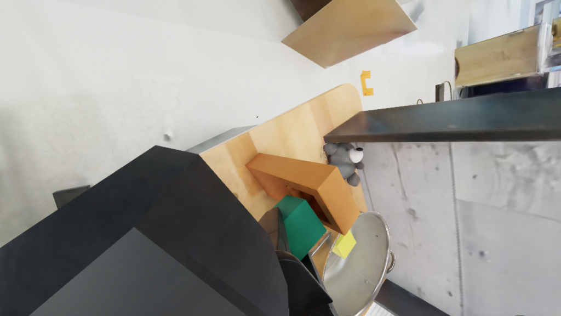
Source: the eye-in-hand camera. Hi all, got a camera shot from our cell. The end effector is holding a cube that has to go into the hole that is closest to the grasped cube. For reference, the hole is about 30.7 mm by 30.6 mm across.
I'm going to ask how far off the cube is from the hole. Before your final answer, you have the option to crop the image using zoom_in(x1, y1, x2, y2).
zoom_in(250, 150, 350, 250)
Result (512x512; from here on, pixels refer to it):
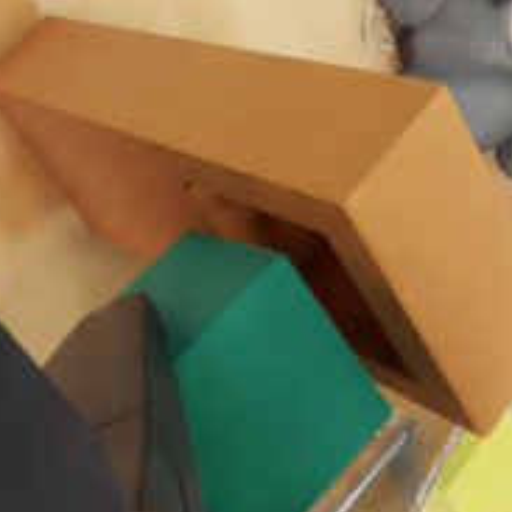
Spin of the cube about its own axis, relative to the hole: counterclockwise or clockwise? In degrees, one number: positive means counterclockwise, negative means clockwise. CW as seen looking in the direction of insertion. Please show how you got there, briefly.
Across its leading end, its midline runs from (232,238) to (336,385)
Matched to the hole, that would run from (245,243) to (323,377)
So it's rolled about 13° counterclockwise
Answer: 13
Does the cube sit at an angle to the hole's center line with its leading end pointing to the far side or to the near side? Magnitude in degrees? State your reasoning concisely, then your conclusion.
If it were straight, the cube would be seen about 74° from end-on
It's seen about 74° from end-on
Its back end leans 74 - 74 = 0°
Answer: 0°
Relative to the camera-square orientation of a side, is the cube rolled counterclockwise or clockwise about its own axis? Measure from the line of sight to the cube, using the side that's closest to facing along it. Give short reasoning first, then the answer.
Across its leading end, its midline runs from (232,238) to (336,385)
Square to the camera, that would run from (216,241) to (358,388)
So it's rolled about 30° clockwise
Answer: clockwise
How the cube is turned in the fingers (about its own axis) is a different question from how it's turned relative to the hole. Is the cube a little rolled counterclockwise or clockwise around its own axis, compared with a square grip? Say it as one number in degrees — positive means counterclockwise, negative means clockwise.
10
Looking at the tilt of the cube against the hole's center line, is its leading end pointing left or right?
right
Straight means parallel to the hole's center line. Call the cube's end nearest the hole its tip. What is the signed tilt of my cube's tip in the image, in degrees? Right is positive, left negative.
4°
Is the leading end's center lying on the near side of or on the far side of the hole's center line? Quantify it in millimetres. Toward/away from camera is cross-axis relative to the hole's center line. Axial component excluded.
far side, 6.7 mm
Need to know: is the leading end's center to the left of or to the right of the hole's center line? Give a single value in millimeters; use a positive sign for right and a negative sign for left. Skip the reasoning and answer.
2.1
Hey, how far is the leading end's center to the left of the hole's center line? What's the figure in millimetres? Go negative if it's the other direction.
-2.1
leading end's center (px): (285,313)
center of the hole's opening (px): (295,278)
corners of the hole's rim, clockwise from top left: (183,180), (324,234), (418,384), (273,311)
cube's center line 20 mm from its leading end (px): (190,410)
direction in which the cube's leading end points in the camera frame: [0.72, -0.59, 0.36]
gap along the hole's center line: 3.0 mm
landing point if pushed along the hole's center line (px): (298,298)
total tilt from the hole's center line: 4°
